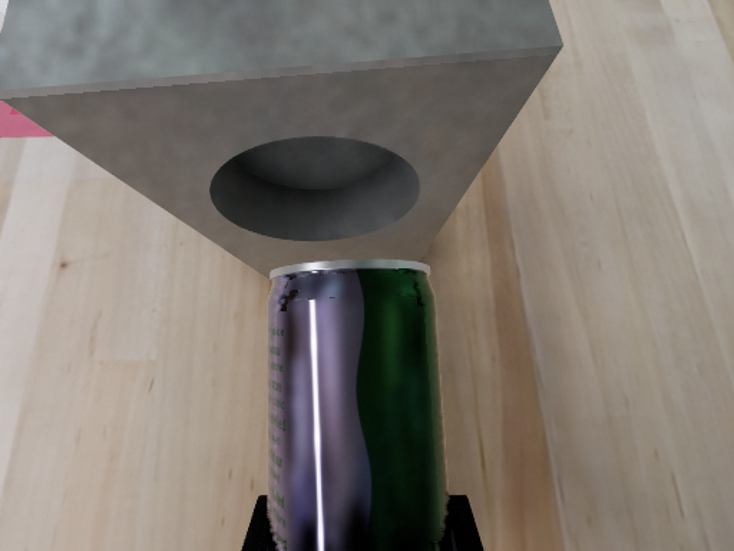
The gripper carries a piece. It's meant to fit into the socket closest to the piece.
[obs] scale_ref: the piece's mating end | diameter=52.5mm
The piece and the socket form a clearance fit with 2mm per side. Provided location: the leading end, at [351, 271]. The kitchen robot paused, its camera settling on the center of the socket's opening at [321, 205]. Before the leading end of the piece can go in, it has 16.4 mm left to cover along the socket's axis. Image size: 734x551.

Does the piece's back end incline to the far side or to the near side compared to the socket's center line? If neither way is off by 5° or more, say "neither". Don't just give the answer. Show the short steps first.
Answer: If it were straight, the piece would be seen about 76° from end-on
It's seen about 83° from end-on
Its back end leans 83 - 76 = 7° to the far side, so its leading end points to the near side
Answer: Far side
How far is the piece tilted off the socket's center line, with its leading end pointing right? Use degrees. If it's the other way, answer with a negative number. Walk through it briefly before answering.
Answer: Leading end at [351, 271]
50 mm back along its center line: [357, 432]
If it were straight, that would be at [367, 439]
The difference has a component of 9.4 px left
At about 3.36 px/mm, that's 9.4 / 3.36 = 2.8 mm
Its back end leans asin(2.8 / 50) = 3° that way, so its leading end points right
Answer: 3
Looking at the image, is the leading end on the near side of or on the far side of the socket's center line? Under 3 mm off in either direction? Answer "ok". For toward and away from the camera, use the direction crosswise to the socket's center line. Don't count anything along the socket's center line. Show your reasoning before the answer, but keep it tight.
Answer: Leading end at [351, 271], socket at [321, 205]
Gap along the axis ≈ 16.4 mm
Pushed straight in, it lands at [346, 225]
Its miss has a component of 21.3 px to the far side
Scale that way ≈ 1.39 px/mm
Offset = 21.3 / 1.39 = 15.3 mm
Answer: Far side
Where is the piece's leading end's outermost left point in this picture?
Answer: [272, 274]
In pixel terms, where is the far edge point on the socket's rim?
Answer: [328, 240]
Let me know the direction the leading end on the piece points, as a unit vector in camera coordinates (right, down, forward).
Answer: [-0.04, -0.99, 0.11]
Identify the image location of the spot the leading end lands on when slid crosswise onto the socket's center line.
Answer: [326, 260]
